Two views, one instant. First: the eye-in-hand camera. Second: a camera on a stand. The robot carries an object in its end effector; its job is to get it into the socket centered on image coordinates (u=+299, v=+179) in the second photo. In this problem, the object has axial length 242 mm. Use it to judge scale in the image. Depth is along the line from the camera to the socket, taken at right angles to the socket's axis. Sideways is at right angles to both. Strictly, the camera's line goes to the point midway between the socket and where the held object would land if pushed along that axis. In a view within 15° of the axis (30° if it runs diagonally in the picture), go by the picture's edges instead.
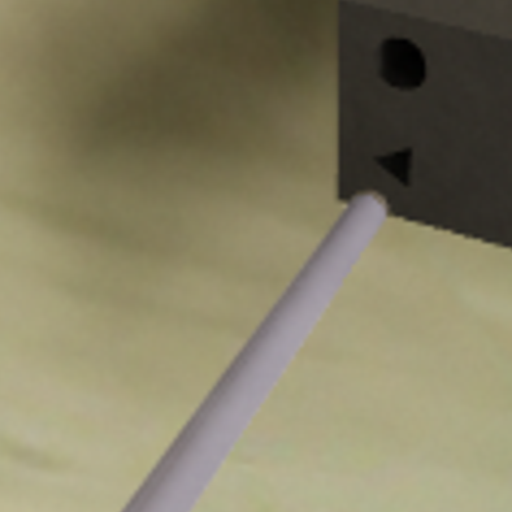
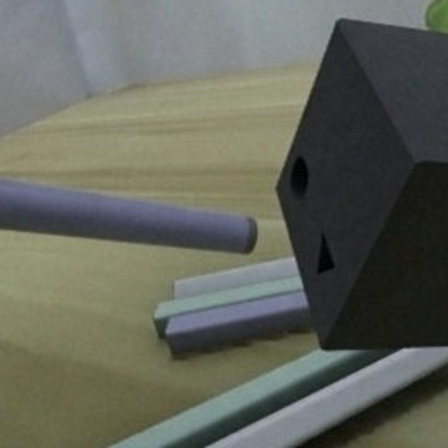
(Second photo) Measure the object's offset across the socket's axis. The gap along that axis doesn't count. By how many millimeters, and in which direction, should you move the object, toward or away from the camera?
8.8 mm away from the camera
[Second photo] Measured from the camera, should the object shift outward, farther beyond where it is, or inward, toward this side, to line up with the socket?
Outward
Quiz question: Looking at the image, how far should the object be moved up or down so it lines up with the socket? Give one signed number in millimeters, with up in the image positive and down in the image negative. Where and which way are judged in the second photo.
+6.7 mm
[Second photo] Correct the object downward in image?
No
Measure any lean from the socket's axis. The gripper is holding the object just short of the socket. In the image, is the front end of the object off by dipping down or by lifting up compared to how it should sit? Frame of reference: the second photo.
down
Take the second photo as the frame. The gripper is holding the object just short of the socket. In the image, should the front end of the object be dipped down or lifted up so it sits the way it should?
up
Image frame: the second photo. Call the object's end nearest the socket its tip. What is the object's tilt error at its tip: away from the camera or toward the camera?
The tip is off by 3° away from the camera.
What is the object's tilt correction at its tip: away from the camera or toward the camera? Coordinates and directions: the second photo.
The tip needs 3° toward the camera.
